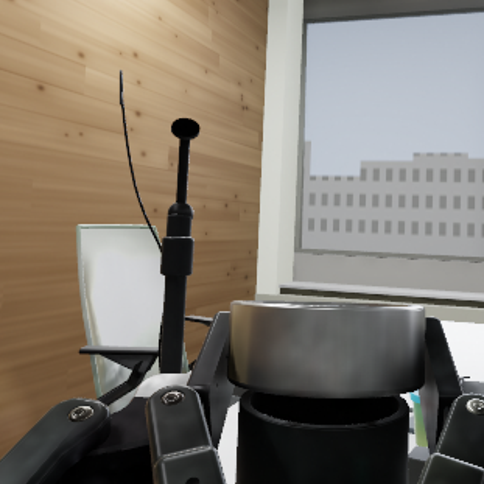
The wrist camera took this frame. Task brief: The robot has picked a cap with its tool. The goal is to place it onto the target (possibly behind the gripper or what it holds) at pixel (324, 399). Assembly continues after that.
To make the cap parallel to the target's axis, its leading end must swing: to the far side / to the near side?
far side

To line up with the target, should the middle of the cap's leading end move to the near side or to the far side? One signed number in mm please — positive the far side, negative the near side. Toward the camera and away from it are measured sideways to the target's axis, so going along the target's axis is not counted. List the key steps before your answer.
Leading end at [325, 382], target at [324, 399]
Gap along the axis ≈ 5.2 mm
Pushed straight on, it lands at [325, 400]
Its miss has a component of 0.7 px to the near side
Scale that way ≈ 1.02 px/mm
Offset = 0.7 / 1.02 = 0.7 mm
Final answer: +0.7
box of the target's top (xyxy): [239, 378, 410, 429]
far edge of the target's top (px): [324, 378]
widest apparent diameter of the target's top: 171 px
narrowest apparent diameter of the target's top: 50 px
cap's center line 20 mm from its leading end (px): [327, 310]
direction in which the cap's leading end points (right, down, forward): [-0.03, 0.98, -0.19]
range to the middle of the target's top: 18.3 cm
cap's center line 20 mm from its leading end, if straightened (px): [328, 310]
